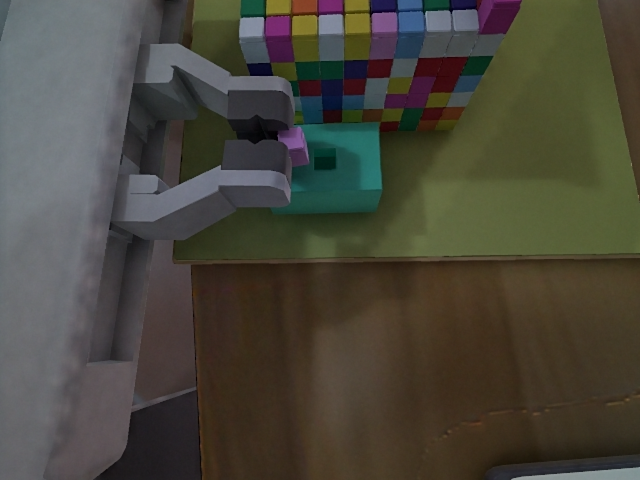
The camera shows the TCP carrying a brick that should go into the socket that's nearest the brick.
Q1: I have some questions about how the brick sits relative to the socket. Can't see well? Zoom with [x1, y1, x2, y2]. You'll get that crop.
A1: [250, 100, 370, 220]
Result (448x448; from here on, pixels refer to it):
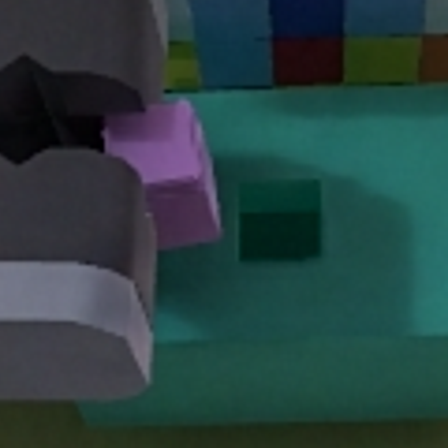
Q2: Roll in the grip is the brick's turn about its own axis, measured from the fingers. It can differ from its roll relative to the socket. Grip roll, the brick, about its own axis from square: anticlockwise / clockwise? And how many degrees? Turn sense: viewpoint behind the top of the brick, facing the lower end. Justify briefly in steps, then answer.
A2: Across its lower end, its midline runs from (131, 215) to (216, 200)
Square in the fingers, that would run from (131, 208) to (217, 207)
So it's rolled about 10° anticlockwise
Answer: 10° anticlockwise
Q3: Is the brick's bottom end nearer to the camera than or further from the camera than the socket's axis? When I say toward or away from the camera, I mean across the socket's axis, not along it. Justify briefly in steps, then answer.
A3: Lower end at (174, 208), socket at (278, 220)
Gap along the axis ≈ 12.8 mm
Pushed straight in, it lands at (186, 267)
Its miss has a component of 34.0 px nearer to the camera
Scale that way ≈ 9.53 px/mm
Offset = 34.0 / 9.53 = 3.6 mm
Answer: nearer
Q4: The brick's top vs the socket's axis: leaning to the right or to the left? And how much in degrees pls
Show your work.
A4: Lower end at (174, 208)
10 mm back along its center line: (153, 153)
If it were straight, that would be at (162, 153)
The difference has a component of 9.3 px to the left
At about 12.21 px/mm, that's 9.3 / 12.21 = 0.8 mm
Its top leans asin(0.8 / 10) = 5° that way, so its lower end points to the right
Answer: 5° left
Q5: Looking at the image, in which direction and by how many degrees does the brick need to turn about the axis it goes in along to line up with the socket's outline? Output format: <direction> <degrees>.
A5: clockwise 7
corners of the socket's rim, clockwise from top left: (234, 182), (320, 179), (322, 259), (235, 261)
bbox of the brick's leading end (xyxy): [126, 161, 222, 255]
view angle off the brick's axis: 28°
